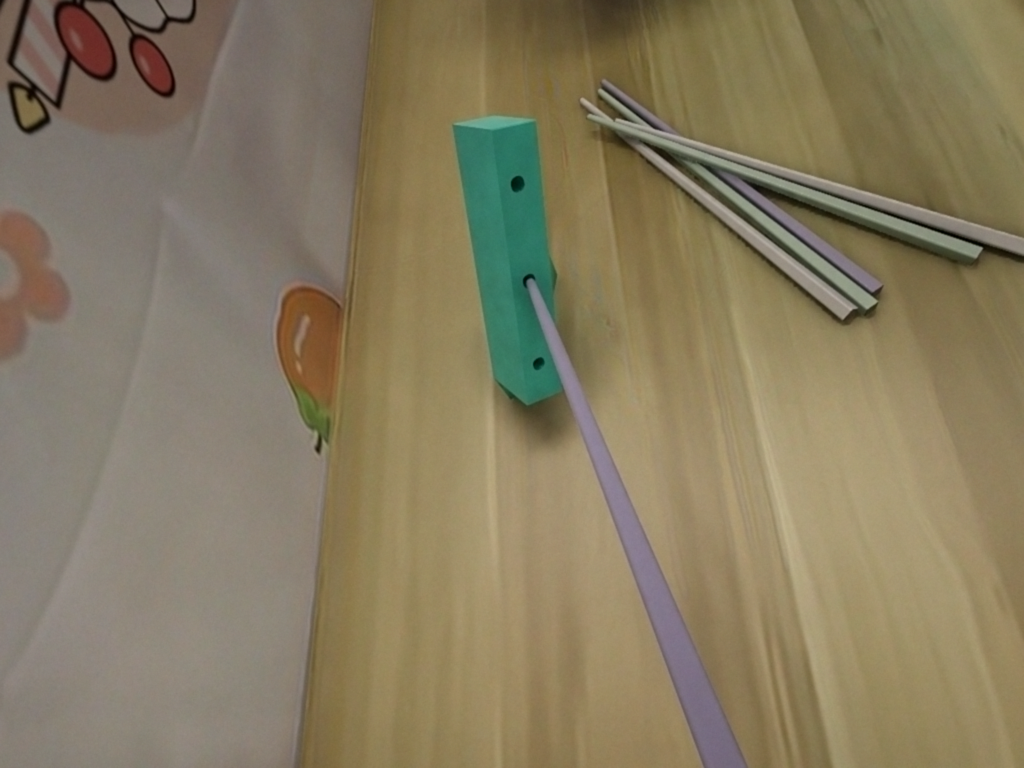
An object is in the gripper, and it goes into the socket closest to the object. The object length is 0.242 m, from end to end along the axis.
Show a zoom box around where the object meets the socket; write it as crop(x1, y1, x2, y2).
crop(480, 250, 580, 350)
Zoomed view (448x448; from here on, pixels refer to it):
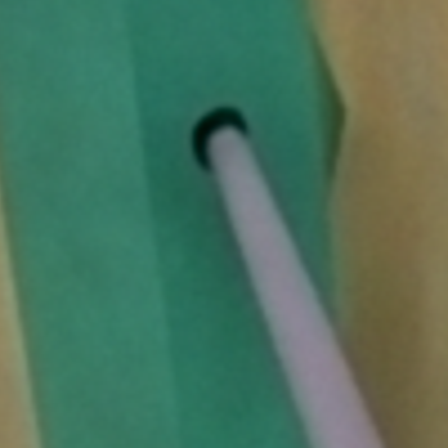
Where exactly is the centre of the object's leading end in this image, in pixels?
(225, 144)
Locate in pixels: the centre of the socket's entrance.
(220, 139)
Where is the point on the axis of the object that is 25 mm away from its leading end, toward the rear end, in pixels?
(272, 260)
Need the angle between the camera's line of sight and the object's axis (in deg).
27
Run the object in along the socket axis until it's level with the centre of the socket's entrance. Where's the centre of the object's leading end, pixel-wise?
(215, 139)
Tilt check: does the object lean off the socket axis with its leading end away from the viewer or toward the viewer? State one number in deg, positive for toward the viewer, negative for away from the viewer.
-14
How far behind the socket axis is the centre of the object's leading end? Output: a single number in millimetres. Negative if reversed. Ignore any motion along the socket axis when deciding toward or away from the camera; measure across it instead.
-0.5
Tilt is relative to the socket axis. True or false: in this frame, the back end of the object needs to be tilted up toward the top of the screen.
True
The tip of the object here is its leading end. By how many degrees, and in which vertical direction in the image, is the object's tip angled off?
17° up
